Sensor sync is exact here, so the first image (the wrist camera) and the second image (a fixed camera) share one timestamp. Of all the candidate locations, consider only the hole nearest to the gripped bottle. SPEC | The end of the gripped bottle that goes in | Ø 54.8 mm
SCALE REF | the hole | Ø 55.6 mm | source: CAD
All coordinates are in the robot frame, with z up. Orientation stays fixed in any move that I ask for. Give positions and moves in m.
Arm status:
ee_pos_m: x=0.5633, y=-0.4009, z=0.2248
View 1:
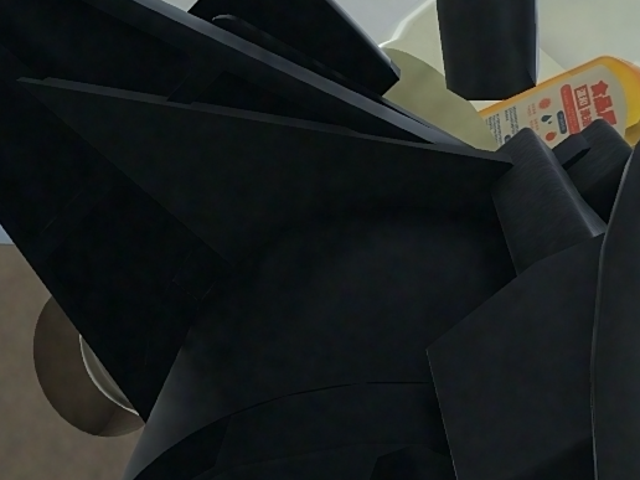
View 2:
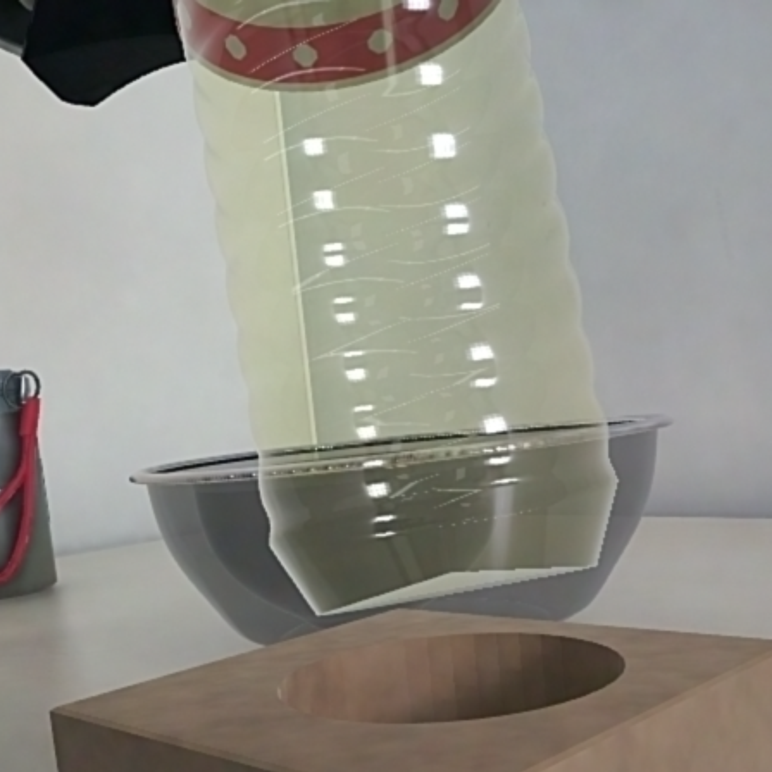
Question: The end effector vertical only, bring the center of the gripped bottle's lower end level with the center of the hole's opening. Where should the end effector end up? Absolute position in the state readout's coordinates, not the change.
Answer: x=0.5633, y=-0.4009, z=0.2111
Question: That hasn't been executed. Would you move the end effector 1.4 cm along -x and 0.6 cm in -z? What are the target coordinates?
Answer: x=0.5493, y=-0.4009, z=0.2188
